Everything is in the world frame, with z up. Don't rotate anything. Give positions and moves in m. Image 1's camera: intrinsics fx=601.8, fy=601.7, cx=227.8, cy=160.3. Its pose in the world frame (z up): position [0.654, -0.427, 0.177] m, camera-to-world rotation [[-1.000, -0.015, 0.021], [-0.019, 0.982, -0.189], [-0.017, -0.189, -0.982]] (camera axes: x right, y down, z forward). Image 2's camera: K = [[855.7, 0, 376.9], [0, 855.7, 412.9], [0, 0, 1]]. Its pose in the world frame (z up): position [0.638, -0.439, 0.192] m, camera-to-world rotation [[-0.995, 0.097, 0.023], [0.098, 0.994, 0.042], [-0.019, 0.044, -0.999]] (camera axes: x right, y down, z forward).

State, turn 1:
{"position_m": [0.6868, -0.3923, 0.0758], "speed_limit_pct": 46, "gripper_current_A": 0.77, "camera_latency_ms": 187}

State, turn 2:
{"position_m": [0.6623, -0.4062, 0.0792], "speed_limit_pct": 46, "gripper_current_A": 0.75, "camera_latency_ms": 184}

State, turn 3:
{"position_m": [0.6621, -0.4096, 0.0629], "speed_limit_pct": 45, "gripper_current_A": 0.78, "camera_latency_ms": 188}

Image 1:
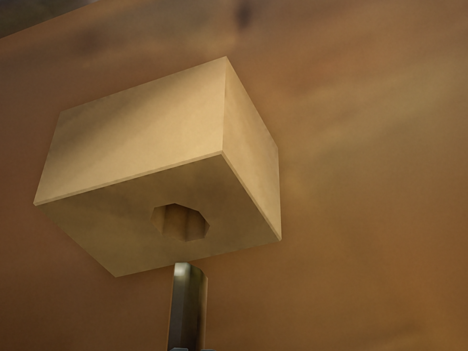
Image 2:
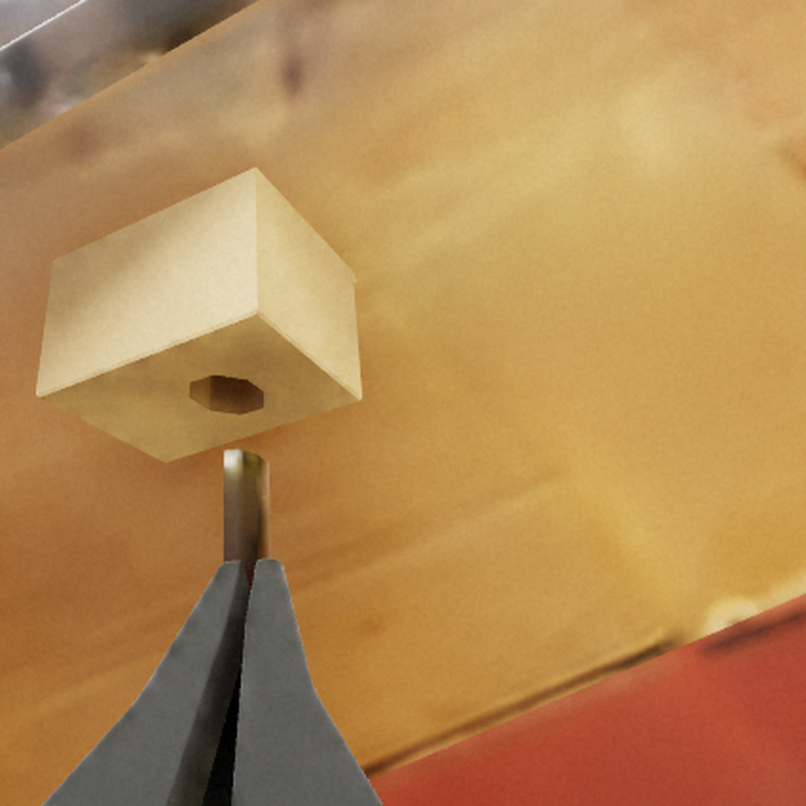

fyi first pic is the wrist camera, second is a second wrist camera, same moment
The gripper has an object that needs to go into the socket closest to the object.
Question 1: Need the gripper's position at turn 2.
[0.6623, -0.4062, 0.0792]
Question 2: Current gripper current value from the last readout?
0.78 A
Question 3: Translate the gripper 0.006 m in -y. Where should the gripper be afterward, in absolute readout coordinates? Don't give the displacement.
[0.6621, -0.4156, 0.0629]
